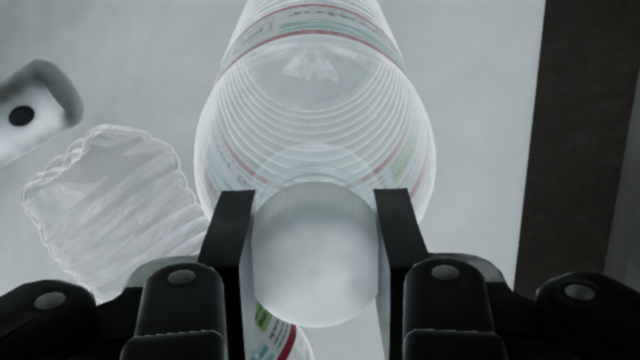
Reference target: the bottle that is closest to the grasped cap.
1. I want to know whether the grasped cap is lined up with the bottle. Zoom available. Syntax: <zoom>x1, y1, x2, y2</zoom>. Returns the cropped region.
<zoom>180, 80, 450, 350</zoom>
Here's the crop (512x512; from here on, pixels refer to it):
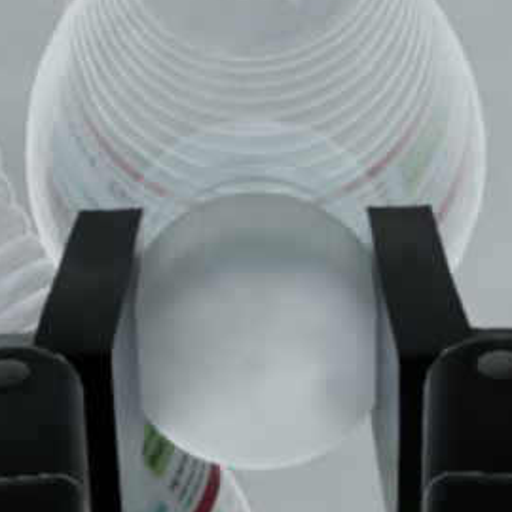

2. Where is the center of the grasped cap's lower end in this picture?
[257, 309]

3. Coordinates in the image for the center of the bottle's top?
[256, 279]

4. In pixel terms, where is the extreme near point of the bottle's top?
[253, 162]

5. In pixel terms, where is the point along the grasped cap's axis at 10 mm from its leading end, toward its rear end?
[256, 354]

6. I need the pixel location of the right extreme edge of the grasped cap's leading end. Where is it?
[384, 307]

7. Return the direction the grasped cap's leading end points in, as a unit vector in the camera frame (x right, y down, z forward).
[0.00, -0.37, 0.93]

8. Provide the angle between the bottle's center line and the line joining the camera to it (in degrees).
28

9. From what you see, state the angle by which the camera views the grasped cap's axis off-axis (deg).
27

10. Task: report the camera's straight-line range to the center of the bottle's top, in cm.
15.5 cm

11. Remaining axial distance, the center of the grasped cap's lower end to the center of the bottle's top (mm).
7 mm

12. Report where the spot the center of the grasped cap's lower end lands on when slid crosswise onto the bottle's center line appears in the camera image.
[257, 308]

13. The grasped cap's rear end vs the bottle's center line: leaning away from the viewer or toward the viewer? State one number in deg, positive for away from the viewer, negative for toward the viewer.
-2
